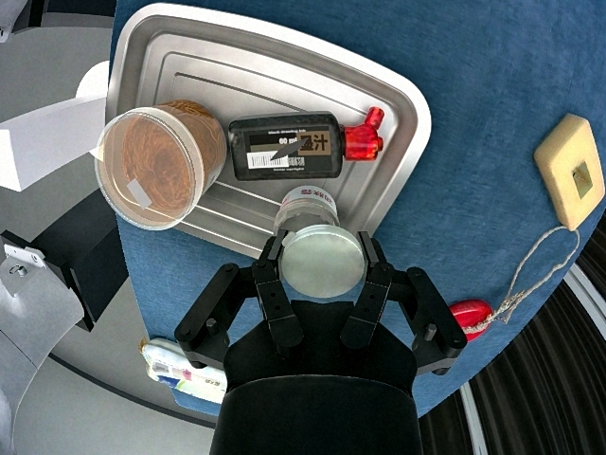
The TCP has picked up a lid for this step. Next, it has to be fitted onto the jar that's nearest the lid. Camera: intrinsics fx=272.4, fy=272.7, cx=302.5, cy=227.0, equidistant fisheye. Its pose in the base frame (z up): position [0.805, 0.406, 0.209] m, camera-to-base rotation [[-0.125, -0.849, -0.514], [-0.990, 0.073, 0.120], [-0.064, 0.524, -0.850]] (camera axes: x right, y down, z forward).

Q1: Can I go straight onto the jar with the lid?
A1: Not yet. Move the lid 12.5 mm left and 1.1 mm towards the camera. Then slide it straight on.
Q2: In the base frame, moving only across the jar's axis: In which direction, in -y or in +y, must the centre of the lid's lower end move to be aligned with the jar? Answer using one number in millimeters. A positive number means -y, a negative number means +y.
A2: -12.2
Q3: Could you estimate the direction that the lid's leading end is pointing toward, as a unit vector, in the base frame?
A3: [-0.02, 0.00, -1.00]
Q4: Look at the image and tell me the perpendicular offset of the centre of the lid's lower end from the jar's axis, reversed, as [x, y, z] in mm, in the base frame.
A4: [2.9, 12.2, 0.0]
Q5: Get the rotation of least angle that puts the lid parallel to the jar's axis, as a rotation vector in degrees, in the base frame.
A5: [0, -1, 0]
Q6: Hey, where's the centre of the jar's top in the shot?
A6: (305, 241)
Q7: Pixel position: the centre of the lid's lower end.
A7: (322, 258)
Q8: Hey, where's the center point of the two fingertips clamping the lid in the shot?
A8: (322, 243)
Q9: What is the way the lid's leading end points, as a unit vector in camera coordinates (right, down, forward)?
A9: [0.07, -0.50, 0.86]
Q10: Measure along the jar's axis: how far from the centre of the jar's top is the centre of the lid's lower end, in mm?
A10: 17.9 mm
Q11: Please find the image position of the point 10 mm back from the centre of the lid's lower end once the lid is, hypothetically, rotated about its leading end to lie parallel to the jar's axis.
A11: (322, 268)
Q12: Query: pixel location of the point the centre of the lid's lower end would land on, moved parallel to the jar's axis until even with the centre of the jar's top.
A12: (323, 243)
